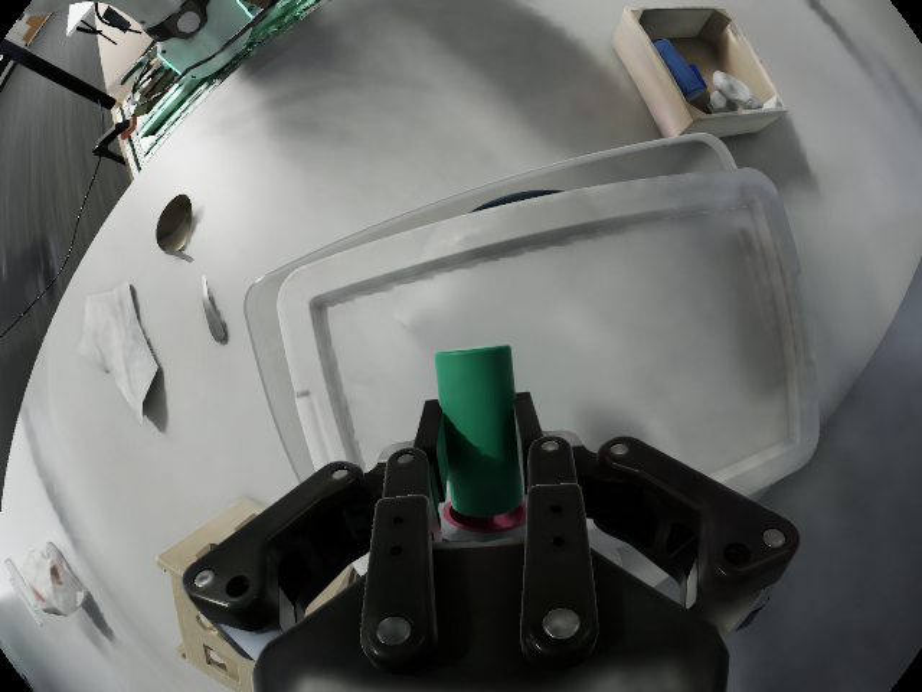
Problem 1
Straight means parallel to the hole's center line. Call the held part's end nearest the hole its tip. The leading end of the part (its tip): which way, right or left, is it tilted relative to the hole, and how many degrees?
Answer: Right, 6.4°

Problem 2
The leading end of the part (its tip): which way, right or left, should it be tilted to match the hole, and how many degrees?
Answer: Left, 6.4°
